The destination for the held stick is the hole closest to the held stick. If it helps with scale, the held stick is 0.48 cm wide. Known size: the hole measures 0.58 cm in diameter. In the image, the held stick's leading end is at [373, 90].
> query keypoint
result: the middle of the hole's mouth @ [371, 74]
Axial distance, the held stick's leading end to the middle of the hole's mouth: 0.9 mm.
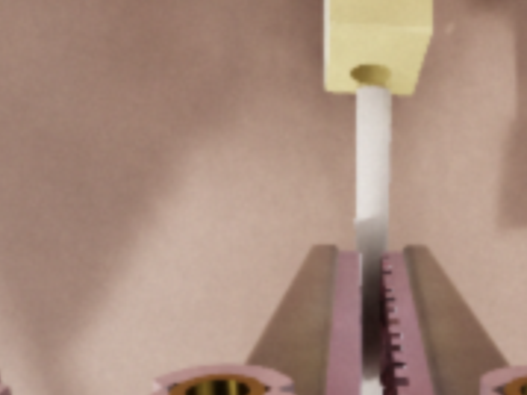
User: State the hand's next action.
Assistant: Tilt the held stick's rear end 13 deg toward the camera, pivoting on its leading end. Move the held stick 2.8 mm toward the camera. Then slide it straight in.
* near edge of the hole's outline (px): [370, 63]
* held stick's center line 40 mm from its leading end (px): [370, 372]
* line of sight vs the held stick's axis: 79 deg
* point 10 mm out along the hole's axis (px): [372, 149]
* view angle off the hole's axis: 65 deg
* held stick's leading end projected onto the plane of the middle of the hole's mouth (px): [373, 84]
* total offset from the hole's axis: 2.9 mm
